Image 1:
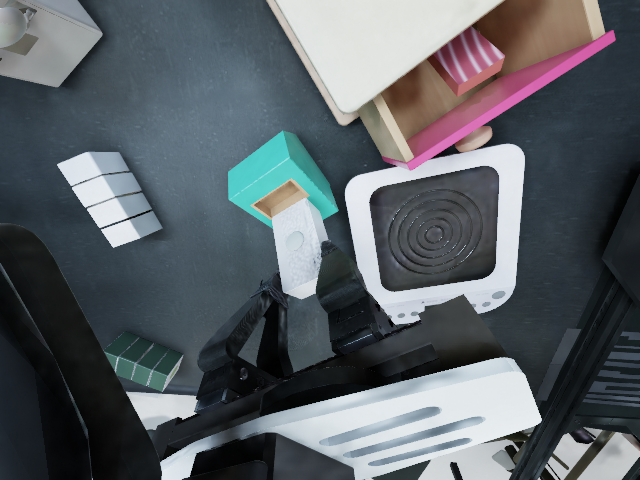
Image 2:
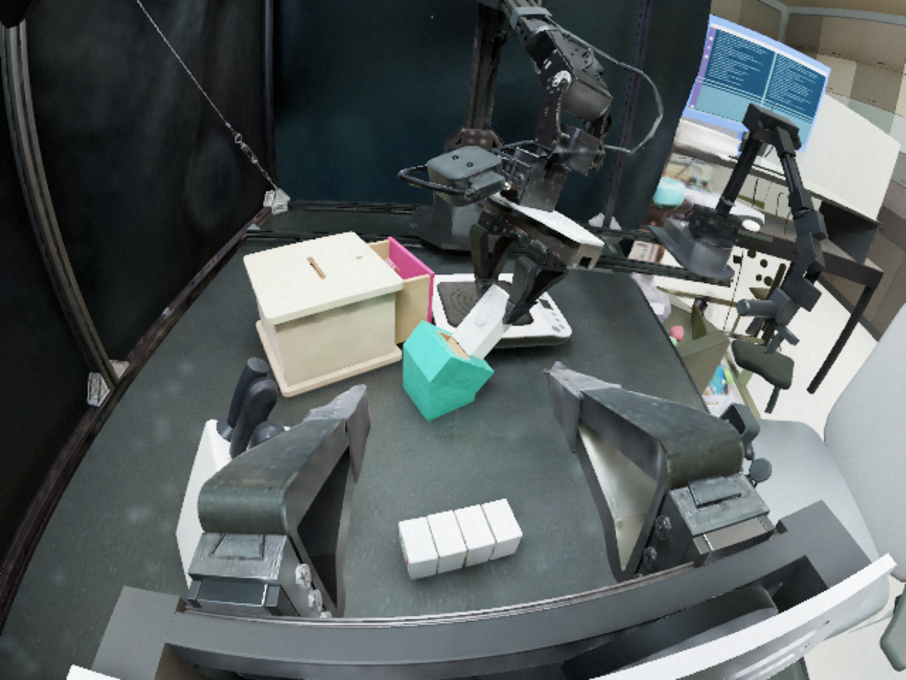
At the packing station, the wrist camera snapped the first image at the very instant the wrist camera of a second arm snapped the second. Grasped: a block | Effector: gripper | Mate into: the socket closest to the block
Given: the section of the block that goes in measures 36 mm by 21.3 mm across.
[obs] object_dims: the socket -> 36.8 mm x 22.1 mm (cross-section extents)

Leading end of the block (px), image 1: [295, 213]
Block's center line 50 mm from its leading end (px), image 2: [496, 311]
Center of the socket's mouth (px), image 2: [453, 344]

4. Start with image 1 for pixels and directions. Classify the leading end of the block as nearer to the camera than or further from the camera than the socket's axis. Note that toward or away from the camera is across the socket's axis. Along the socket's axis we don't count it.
Further

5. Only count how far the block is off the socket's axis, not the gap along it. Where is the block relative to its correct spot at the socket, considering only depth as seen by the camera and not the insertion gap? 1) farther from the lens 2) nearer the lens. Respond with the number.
1
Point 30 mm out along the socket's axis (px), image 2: [472, 322]
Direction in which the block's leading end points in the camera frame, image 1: [-0.22, -0.81, 0.55]

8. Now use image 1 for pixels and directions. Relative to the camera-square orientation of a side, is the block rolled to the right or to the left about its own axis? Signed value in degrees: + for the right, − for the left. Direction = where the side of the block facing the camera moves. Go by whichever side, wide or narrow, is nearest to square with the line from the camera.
-26
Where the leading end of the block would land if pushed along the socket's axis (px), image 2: [465, 349]

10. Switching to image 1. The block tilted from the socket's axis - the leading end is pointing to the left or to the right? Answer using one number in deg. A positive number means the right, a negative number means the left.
0
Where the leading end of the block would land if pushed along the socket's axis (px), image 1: [295, 212]
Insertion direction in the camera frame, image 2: [-0.61, 0.75, 0.25]
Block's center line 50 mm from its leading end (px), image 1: [306, 263]

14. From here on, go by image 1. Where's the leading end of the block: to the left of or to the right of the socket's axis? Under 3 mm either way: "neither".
Right

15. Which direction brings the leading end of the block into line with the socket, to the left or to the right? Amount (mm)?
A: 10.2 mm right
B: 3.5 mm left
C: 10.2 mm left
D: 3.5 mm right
C

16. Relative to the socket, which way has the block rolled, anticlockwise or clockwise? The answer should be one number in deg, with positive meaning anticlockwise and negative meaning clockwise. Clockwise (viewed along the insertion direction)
-1
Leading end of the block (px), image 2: [466, 348]
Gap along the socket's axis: 1.5 mm
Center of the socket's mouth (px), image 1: [280, 200]
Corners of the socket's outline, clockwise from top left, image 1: [253, 205], [290, 180], [306, 196], [271, 218]
